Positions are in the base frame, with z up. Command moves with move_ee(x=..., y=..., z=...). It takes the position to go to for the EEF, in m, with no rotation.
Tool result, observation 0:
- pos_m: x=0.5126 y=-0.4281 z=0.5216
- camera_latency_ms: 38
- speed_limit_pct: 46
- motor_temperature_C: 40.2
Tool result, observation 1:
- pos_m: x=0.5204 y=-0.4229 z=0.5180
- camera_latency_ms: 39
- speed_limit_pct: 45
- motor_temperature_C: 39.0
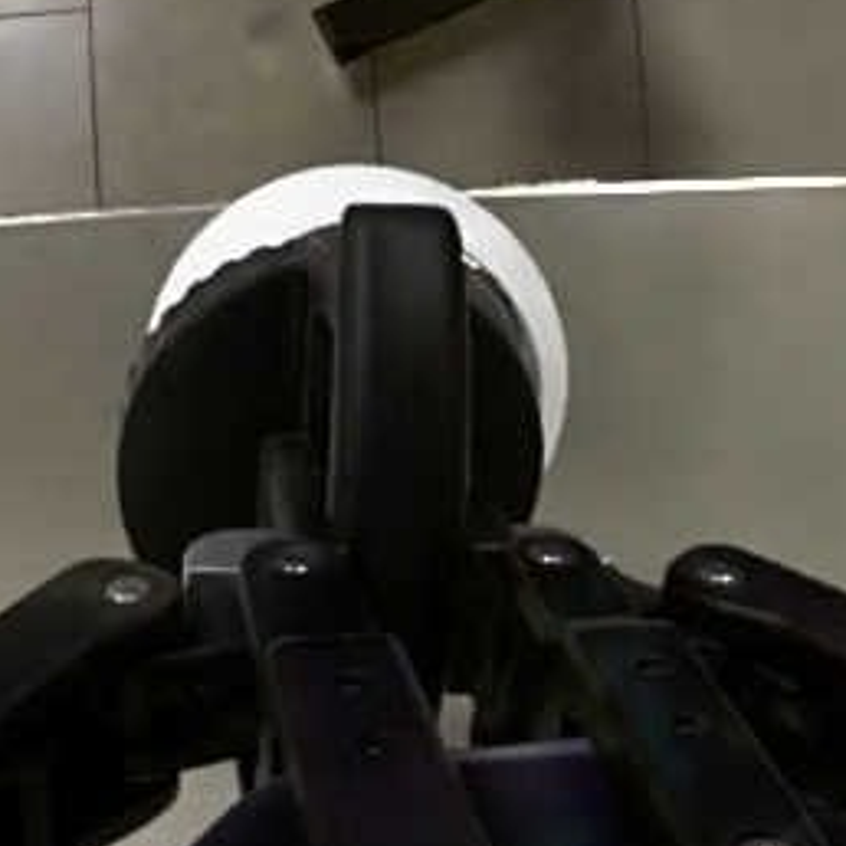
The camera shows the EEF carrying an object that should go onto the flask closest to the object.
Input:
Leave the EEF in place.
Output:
move_ee(x=0.5204, y=-0.4229, z=0.5180)
